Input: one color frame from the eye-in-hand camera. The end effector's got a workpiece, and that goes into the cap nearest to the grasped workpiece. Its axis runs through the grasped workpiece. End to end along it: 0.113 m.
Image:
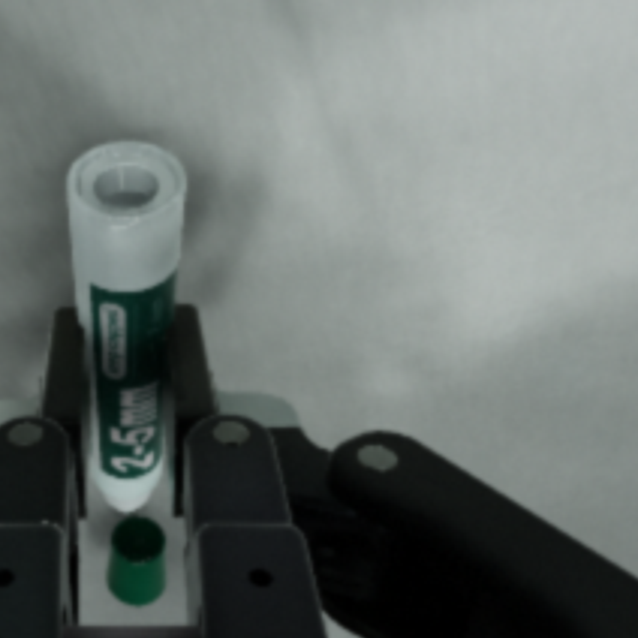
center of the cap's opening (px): (138, 539)
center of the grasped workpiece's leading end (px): (129, 507)
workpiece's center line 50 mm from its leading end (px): (130, 404)
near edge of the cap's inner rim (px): (137, 561)
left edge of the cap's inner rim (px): (114, 538)
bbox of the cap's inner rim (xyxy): [114, 518, 162, 561]
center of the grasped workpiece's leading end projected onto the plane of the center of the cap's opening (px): (128, 539)
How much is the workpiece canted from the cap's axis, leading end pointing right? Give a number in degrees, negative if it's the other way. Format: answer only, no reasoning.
0.5
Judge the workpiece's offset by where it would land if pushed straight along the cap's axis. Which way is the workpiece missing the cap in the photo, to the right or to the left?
It's missing it to the left.
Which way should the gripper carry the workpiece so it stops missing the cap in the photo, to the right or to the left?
It should carry it to the right.
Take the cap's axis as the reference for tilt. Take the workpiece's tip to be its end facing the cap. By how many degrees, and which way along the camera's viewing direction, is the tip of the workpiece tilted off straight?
5.9° away from the camera
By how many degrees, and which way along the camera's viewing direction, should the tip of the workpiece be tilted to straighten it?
5.9° toward the camera
